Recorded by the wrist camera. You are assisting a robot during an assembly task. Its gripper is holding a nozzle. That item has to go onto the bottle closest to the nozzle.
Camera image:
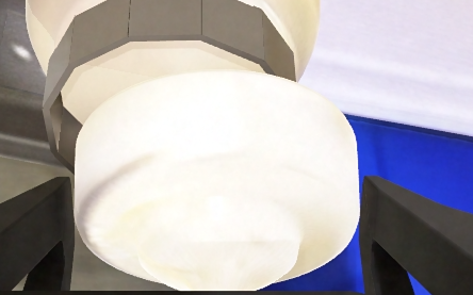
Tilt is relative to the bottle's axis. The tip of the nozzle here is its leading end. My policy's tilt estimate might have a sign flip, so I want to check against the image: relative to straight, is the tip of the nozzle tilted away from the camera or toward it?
The tip is tilted toward the camera.
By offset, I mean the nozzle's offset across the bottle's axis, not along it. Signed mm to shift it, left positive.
8.8 mm
